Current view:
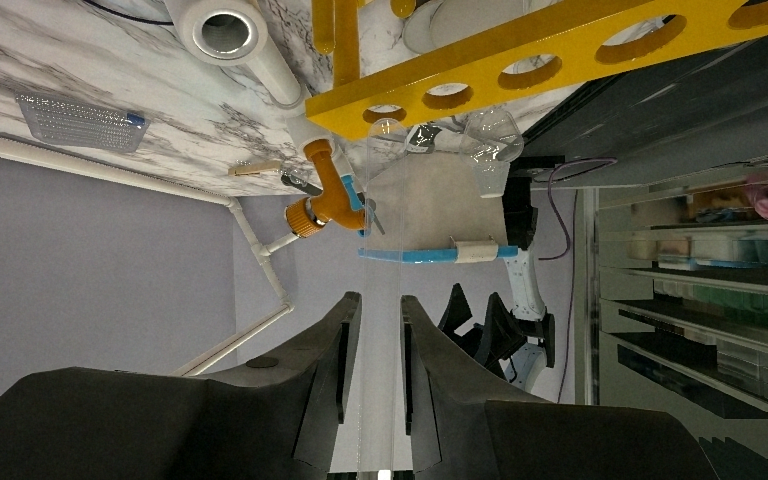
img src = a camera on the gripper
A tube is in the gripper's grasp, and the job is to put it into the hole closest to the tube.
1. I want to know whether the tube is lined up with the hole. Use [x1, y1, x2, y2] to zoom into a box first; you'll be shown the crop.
[260, 30, 480, 250]
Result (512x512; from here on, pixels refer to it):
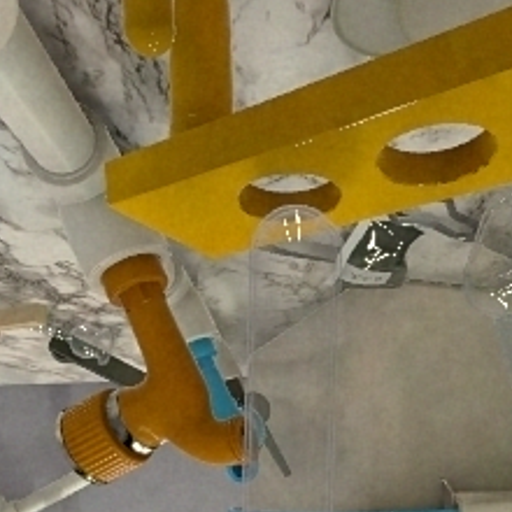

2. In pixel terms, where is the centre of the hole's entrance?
x=290, y=199

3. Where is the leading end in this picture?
x=297, y=207

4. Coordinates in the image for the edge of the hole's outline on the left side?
x=238, y=201

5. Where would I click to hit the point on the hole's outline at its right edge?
x=341, y=197

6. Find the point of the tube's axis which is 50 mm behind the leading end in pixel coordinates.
x=289, y=444

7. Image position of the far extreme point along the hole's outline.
x=290, y=221

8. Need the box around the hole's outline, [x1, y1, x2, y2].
[238, 174, 340, 221]

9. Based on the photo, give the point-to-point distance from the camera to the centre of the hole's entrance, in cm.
15.2 cm

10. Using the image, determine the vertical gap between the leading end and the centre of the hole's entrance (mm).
3 mm

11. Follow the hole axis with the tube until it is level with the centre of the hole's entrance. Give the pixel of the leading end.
x=297, y=194

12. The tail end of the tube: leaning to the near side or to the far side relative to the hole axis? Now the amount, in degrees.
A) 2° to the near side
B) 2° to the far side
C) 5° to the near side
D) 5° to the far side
D

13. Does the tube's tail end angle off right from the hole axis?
no

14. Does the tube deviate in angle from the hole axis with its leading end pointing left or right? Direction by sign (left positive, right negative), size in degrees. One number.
-4

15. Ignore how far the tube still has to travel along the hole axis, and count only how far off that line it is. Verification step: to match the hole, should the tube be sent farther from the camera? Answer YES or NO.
YES

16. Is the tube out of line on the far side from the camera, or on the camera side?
On the camera side, 2 mm.
